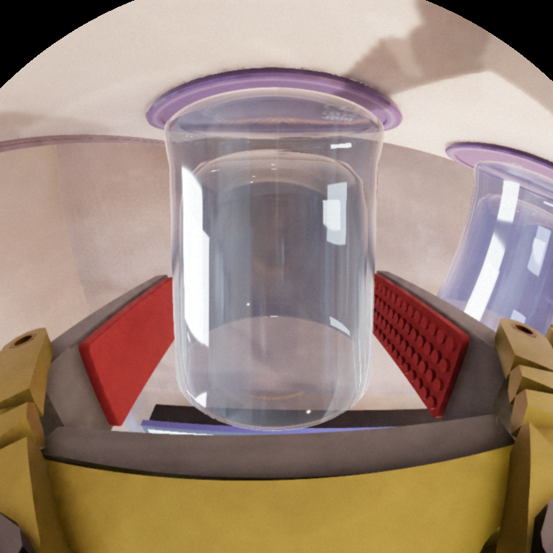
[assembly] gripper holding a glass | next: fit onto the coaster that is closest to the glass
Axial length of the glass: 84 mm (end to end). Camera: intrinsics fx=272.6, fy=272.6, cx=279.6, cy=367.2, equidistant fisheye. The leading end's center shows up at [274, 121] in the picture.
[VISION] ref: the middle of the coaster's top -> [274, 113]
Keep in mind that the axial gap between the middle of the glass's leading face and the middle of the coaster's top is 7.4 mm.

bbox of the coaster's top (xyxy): [145, 73, 403, 132]
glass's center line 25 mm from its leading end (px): [273, 196]
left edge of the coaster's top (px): [154, 126]
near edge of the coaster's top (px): [274, 72]
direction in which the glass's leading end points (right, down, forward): [0.01, -0.81, -0.59]
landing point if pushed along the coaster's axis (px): [274, 99]
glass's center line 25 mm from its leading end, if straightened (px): [273, 196]
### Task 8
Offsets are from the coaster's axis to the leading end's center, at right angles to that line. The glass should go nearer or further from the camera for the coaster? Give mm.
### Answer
Further, 20.3 mm.
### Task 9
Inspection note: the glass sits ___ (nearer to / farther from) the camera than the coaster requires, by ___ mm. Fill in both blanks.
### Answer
Nearer to, 20.3 mm
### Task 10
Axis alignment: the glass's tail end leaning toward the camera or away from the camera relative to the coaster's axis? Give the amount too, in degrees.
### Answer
toward, 4 deg
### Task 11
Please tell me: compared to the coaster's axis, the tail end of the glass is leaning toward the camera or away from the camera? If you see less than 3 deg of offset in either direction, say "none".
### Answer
toward
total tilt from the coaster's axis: 4 deg
